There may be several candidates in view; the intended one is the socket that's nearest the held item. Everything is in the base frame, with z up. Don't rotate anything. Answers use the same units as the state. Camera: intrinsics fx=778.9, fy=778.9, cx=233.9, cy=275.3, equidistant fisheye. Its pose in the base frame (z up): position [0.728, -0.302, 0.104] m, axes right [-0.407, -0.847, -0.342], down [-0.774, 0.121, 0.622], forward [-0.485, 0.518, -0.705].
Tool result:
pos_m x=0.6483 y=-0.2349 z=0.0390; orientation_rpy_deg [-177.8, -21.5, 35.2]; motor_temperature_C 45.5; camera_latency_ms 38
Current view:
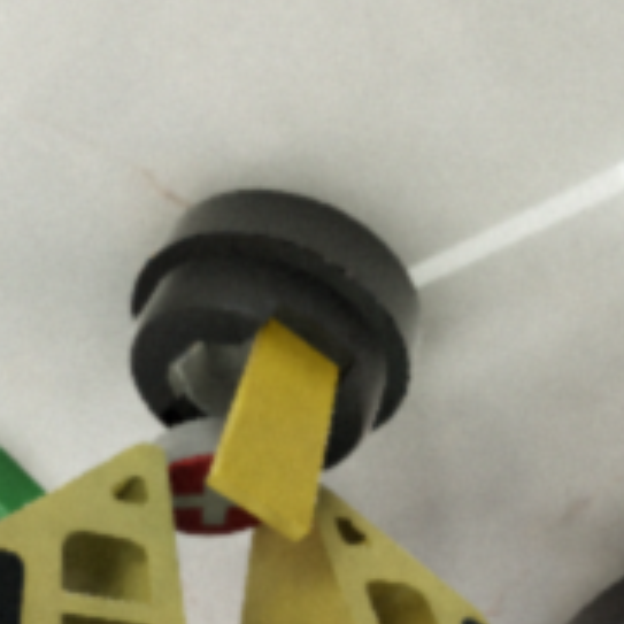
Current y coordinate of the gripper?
-0.2349
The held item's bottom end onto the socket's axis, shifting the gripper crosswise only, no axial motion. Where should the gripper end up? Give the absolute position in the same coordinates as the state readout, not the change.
x=0.6487 y=-0.2350 z=0.0390
